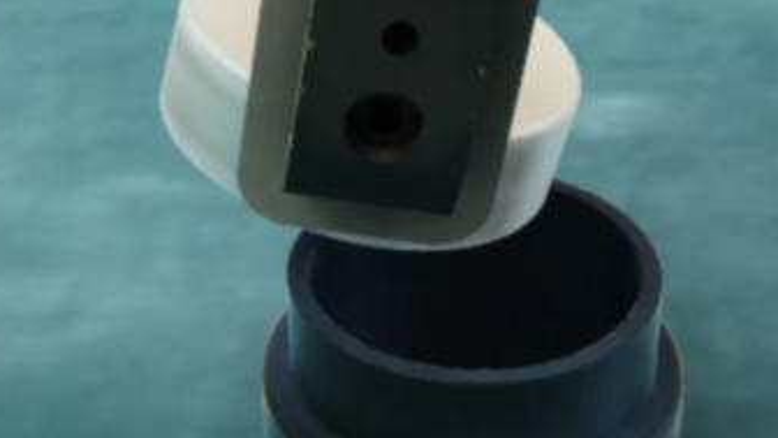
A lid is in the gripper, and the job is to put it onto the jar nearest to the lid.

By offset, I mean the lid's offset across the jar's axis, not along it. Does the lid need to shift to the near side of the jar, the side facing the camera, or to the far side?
near
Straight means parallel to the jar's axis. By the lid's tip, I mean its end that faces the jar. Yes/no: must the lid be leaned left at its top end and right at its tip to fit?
yes
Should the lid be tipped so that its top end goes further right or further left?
left
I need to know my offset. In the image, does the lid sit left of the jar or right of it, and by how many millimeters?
Left of it, 12 mm
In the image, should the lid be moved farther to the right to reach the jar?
Yes
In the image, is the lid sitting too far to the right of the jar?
No
